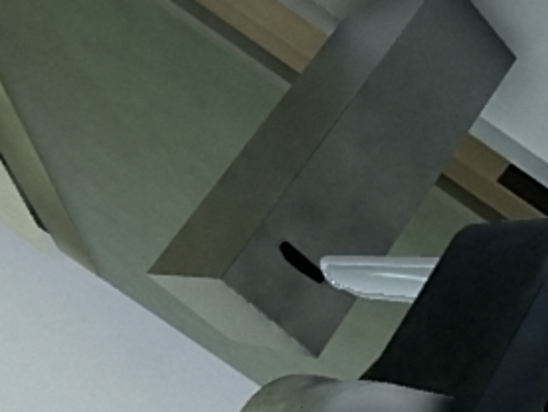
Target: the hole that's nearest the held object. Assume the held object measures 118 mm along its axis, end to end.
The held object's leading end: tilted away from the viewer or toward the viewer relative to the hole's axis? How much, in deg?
Toward, 1°
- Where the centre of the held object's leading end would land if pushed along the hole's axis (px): (286,275)
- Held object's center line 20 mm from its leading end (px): (396,281)
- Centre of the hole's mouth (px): (301,263)
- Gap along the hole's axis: 17.4 mm
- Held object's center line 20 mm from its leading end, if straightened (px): (395,281)
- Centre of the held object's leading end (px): (331,278)
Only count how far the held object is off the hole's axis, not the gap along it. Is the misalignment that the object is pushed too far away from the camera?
No
